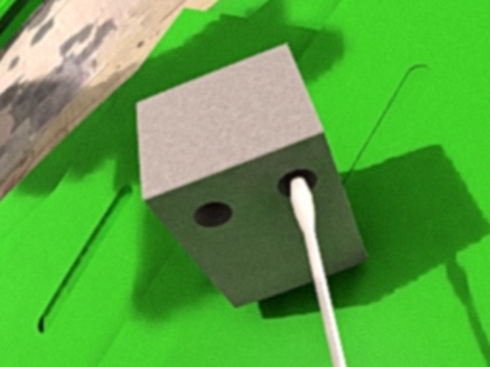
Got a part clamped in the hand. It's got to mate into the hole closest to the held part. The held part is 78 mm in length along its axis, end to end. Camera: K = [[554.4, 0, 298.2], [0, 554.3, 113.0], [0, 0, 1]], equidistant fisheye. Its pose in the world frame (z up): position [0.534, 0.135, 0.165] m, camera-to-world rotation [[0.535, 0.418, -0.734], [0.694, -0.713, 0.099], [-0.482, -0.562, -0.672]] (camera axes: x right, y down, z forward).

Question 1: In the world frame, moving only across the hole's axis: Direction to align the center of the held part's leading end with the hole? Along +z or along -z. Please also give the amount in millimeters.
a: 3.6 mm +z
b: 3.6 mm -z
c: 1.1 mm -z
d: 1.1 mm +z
b
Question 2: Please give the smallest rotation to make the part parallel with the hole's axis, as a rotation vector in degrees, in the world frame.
[0, 0, 5]
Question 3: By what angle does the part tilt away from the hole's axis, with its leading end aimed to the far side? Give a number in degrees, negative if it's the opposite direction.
-1
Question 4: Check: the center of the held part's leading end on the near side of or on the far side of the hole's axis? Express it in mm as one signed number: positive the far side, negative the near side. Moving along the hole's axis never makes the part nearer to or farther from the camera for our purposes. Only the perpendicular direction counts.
-3.9
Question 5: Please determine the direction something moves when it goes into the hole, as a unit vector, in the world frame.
[-0.93, 0.36, 0.00]
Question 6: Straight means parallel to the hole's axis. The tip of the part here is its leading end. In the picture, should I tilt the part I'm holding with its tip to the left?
Yes
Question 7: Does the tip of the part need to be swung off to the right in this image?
No.
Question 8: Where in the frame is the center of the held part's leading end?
(297, 178)
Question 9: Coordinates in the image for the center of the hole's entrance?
(297, 183)
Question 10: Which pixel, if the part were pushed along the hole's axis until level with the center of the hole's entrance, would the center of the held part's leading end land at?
(295, 173)
